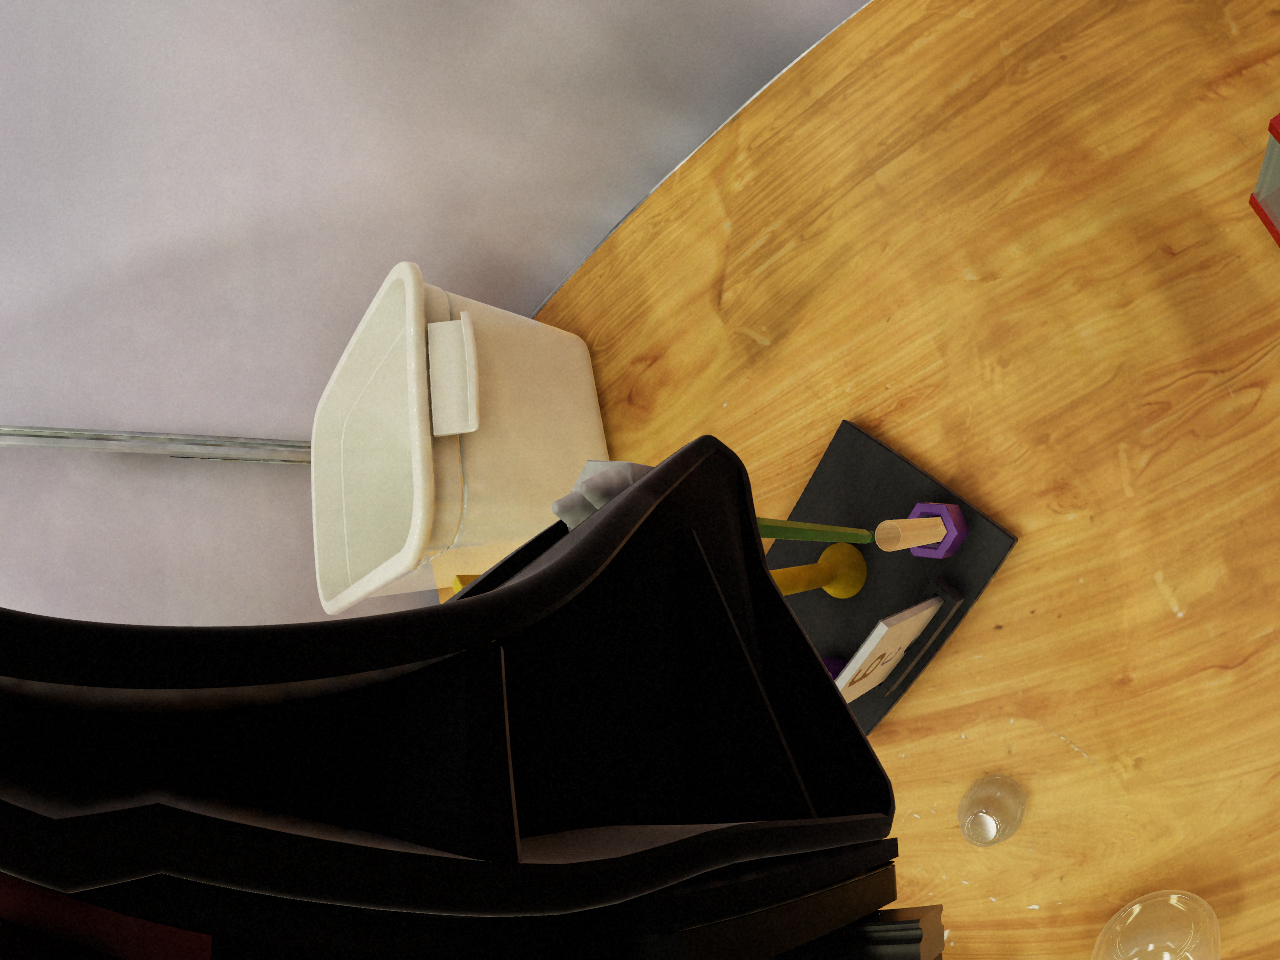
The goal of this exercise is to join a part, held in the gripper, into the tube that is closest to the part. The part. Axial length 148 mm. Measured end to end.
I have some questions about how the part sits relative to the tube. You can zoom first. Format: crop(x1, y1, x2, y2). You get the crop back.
crop(820, 490, 920, 590)
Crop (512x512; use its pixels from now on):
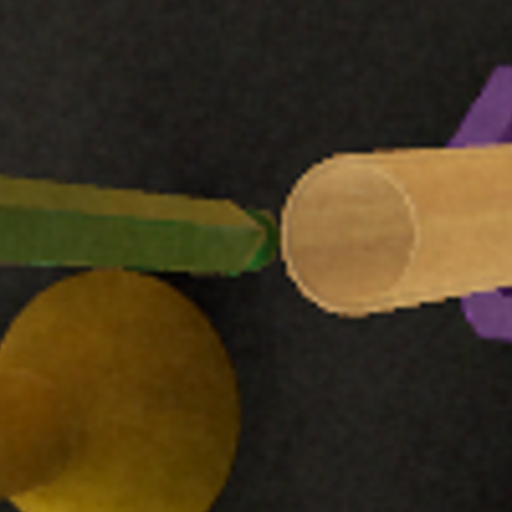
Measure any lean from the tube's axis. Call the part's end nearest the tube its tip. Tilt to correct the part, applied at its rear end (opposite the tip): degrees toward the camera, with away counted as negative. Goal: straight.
-4.7°
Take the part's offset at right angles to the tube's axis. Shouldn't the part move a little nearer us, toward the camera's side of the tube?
Yes
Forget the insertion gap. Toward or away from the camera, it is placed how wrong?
Too far away from the camera
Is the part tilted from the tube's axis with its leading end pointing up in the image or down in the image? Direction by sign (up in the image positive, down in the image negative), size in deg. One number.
-3.5
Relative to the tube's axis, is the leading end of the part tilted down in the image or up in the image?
down
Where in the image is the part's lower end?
[259, 240]
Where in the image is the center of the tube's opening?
[351, 234]
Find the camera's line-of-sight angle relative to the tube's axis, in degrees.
22.2
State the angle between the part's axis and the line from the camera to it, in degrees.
19.6
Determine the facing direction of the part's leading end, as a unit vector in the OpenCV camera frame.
[0.67, 0.11, 0.73]
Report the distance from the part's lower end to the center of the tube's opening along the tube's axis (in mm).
15
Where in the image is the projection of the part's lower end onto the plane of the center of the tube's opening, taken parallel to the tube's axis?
[332, 231]
